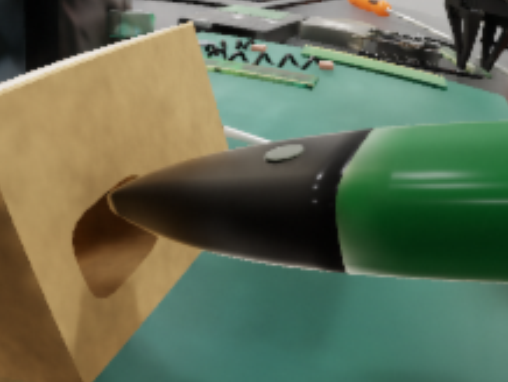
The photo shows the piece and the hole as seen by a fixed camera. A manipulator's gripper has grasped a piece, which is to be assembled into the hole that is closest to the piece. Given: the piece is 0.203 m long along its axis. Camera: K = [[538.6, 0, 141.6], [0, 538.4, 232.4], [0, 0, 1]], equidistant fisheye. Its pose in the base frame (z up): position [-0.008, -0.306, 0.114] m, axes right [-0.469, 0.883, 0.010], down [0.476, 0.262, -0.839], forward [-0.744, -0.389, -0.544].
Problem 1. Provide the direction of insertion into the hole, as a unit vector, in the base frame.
[-0.01, -0.93, -0.36]
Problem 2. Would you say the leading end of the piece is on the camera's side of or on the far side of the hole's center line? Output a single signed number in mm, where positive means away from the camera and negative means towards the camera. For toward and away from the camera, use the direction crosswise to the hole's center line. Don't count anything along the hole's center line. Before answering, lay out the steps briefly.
Leading end at (113, 200), hole at (120, 233)
Gap along the axis ≈ 1.1 mm
Pushed straight in, it lands at (107, 201)
Its miss has a component of 9.6 px towards the camera
Scale that way ≈ 3.97 px/mm
Offset = 9.6 / 3.97 = 2.4 mm
=> -2.4
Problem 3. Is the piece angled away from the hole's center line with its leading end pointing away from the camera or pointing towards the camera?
Away
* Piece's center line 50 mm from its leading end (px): (474, 193)
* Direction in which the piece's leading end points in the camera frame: [-0.76, -0.02, 0.65]
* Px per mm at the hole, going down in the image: 6.5
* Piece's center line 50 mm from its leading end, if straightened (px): (474, 167)
